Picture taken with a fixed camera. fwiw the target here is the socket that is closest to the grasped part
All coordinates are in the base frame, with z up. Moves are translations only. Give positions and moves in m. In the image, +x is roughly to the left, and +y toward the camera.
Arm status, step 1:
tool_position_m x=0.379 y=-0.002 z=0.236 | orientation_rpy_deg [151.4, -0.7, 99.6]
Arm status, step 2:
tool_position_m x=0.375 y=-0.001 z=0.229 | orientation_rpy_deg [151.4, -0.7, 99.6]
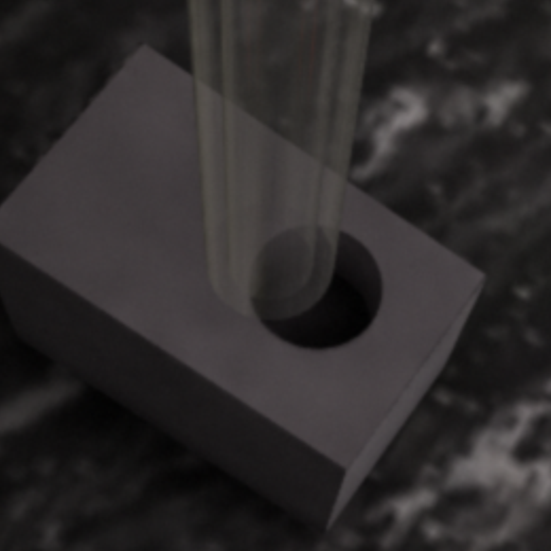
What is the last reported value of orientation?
[151.4, -0.7, 99.6]
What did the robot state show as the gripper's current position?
x=0.375 y=-0.001 z=0.229
